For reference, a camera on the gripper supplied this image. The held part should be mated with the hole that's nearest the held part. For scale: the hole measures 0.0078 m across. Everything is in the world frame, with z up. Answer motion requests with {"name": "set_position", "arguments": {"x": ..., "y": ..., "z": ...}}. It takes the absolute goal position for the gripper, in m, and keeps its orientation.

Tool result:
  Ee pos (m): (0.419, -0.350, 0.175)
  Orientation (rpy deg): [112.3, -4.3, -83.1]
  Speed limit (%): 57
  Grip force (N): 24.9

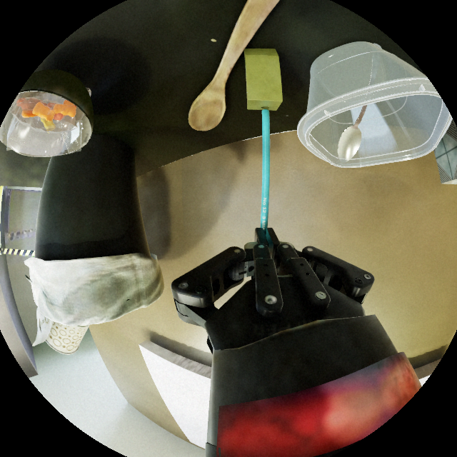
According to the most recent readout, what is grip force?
24.9 N
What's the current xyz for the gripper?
(0.419, -0.350, 0.175)
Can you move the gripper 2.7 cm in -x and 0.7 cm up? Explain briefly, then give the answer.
Now at (0.419, -0.350, 0.175)
Move by (-0.027, 0.000, 0.007)
x: 0.419 - 0.027 = 0.392
y: -0.350 + 0.000 = -0.350
z: 0.175 + 0.007 = 0.182
Final answer: {"name": "set_position", "arguments": {"x": 0.392, "y": -0.350, "z": 0.182}}
